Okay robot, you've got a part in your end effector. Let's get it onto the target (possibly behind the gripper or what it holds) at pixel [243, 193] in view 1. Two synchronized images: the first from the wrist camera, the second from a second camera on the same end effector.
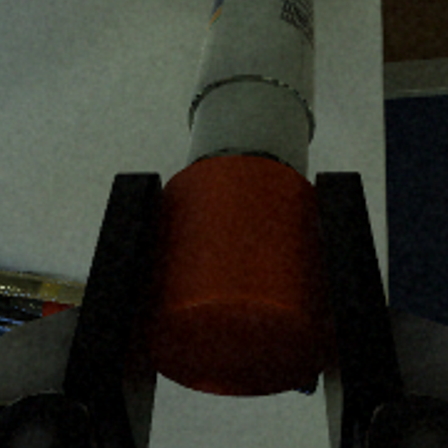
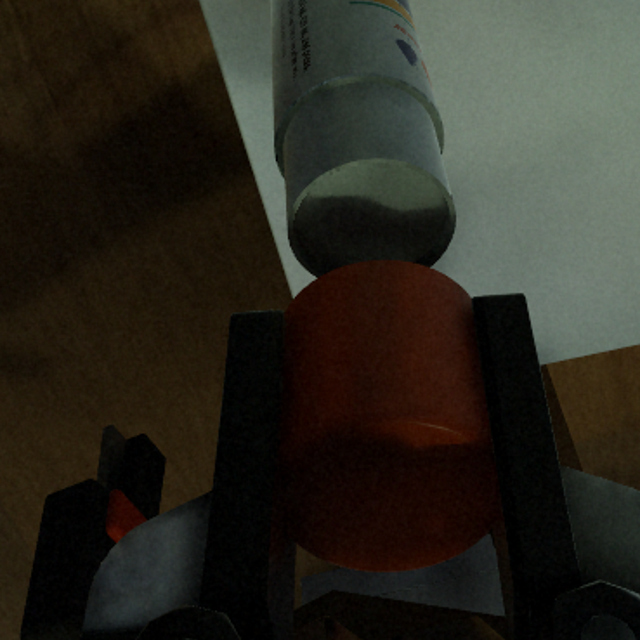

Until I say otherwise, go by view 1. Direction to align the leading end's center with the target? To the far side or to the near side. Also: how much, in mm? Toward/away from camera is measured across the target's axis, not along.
8.8 mm to the far side

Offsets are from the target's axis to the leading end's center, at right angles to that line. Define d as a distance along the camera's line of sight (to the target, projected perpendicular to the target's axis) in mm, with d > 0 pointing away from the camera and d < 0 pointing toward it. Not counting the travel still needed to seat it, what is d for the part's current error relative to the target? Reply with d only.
-8.8

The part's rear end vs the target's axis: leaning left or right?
right
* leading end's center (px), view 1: [239, 211]
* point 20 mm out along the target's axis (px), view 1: [233, 283]
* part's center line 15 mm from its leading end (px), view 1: [237, 290]
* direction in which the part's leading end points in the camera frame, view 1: [0.06, -0.65, 0.76]
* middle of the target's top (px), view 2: [372, 227]
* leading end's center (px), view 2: [381, 336]
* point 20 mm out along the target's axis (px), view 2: [388, 333]
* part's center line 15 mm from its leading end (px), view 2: [386, 428]
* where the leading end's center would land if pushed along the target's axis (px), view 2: [372, 273]
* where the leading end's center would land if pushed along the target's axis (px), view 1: [245, 160]
